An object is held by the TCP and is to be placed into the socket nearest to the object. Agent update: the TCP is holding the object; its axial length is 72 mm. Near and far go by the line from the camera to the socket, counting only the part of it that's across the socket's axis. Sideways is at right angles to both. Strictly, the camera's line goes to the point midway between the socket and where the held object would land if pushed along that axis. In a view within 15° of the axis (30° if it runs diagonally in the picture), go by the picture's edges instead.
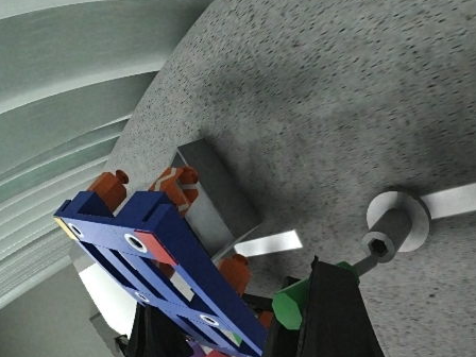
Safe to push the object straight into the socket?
Not yet. Tilt the object's rear end 12 degrees right and 7 degrees to the far side, pivoting on its leading end. Move the object 3.5 mm left and 1.8 mm to the far side. Then guide it straight in.

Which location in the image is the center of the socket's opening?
(377, 247)

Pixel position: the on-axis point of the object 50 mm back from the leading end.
(321, 291)

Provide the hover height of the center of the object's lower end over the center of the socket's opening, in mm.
9.6 mm

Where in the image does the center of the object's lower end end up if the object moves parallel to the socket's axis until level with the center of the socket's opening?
(384, 249)

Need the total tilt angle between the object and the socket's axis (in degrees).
14 degrees
